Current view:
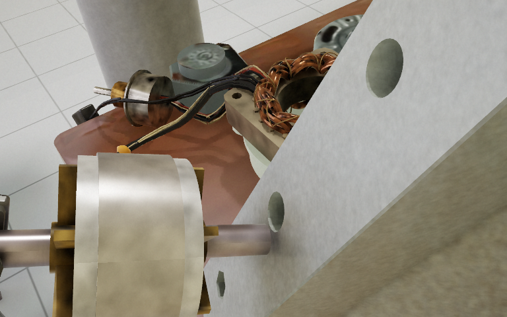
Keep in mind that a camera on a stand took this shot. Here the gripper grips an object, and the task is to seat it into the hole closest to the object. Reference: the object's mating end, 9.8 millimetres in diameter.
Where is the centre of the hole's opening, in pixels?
(275, 211)
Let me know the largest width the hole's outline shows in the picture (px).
41
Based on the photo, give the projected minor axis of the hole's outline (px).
17
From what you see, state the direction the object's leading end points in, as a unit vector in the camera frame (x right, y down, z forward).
[0.93, 0.03, 0.36]
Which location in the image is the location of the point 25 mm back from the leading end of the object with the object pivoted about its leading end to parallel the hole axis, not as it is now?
(188, 239)
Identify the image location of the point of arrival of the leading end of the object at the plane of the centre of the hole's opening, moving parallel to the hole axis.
(272, 239)
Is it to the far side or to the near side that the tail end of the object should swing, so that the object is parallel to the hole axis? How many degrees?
0°
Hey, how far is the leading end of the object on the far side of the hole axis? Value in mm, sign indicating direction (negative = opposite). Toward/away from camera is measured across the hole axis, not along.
2.7
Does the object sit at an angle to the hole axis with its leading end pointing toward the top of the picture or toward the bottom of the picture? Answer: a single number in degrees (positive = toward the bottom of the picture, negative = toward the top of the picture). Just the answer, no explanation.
-2
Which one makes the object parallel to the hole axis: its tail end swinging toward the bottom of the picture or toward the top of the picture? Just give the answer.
Up
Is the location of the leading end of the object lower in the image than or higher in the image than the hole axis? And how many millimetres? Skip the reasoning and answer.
8.8 mm lower
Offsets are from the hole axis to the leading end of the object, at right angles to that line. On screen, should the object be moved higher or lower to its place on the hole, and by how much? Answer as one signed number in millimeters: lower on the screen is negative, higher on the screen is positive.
+8.8 mm
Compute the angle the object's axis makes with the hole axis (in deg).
2
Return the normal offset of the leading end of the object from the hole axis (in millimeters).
9.2
